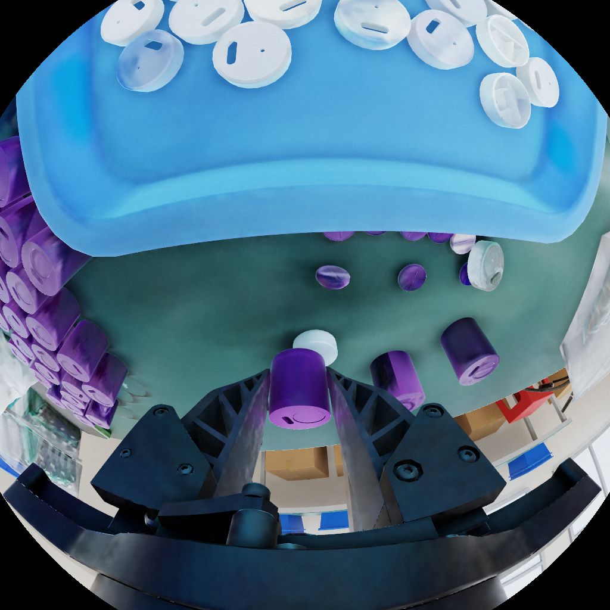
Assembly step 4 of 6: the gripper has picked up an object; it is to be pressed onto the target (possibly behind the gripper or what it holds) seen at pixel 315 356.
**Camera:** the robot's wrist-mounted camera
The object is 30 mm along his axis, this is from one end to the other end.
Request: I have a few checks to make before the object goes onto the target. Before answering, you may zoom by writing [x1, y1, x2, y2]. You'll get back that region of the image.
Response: [250, 310, 380, 440]
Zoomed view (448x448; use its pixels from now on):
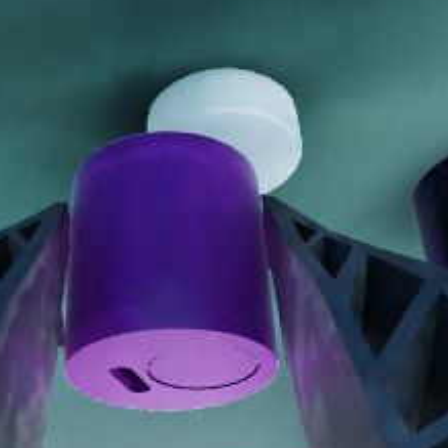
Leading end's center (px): (165, 188)
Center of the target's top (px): (225, 159)
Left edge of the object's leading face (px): (73, 192)
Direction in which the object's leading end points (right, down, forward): [-0.04, -0.65, 0.76]
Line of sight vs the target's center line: 51 degrees
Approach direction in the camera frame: [-0.03, -0.63, 0.78]
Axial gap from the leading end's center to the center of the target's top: 3 mm
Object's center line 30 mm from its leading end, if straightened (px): (170, 371)
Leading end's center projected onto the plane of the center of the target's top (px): (165, 171)
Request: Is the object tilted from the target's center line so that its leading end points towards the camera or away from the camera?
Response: Towards
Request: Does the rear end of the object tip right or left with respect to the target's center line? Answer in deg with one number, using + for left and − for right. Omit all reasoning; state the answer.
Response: 0
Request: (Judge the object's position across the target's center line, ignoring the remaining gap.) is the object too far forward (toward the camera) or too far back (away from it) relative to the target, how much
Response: too far back, 2 mm
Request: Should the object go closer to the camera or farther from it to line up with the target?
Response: Closer
